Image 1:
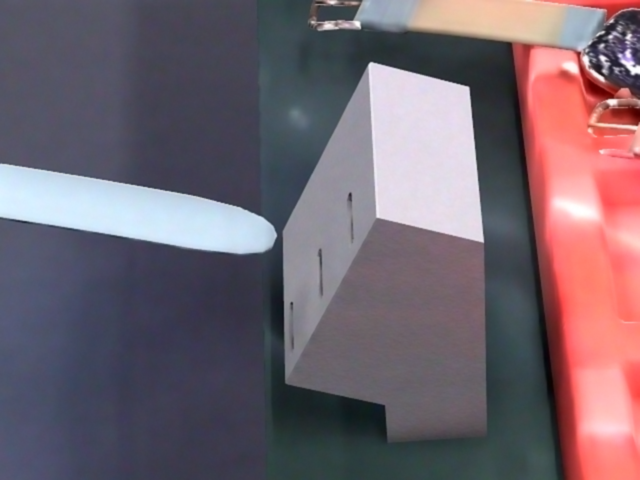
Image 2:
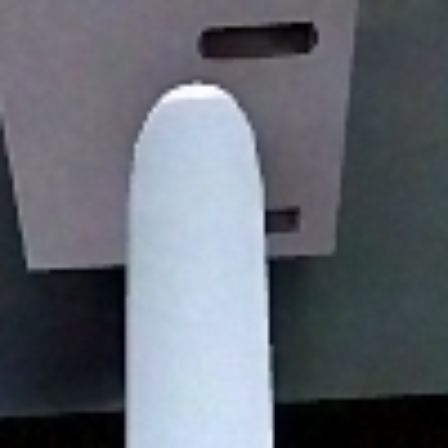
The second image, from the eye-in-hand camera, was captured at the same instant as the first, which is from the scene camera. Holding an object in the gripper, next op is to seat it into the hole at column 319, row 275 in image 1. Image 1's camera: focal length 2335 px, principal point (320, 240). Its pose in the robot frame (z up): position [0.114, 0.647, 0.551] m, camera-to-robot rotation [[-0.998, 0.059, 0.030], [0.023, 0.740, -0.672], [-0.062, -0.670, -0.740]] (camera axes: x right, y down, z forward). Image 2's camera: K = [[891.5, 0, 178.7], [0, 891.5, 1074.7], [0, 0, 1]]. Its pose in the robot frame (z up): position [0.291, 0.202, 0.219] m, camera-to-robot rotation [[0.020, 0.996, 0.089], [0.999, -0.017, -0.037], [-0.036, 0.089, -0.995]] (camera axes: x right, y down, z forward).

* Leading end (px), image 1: (275, 238)
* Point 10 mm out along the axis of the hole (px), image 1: (286, 268)
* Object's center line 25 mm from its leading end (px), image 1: (189, 223)
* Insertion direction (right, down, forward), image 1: [0.94, 0.22, 0.27]
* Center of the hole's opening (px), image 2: (257, 42)
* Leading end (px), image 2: (193, 93)
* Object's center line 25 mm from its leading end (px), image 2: (195, 207)
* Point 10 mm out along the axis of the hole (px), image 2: (259, 78)
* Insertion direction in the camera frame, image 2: [0.00, -0.95, 0.32]
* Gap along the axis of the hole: 13.0 mm
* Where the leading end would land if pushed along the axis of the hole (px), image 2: (193, 46)
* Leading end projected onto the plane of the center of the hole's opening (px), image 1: (318, 247)

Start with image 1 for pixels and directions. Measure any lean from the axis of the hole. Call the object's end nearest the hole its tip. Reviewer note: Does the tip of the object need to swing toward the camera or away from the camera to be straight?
The tip needs to swing 3° away from the camera.

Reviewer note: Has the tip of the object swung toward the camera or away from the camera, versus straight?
The tip has swung 3° toward the camera.

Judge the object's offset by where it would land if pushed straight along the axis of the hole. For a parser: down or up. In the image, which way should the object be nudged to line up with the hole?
down

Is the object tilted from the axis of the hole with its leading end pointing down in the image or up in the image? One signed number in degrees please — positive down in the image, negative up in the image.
-3

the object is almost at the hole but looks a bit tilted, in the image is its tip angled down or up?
its tip is angled up.

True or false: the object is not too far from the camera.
False

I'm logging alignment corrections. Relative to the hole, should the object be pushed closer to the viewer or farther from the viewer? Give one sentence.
It should be pushed closer to the viewer.

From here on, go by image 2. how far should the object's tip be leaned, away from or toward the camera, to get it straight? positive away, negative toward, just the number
+4°

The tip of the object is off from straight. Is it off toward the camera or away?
toward
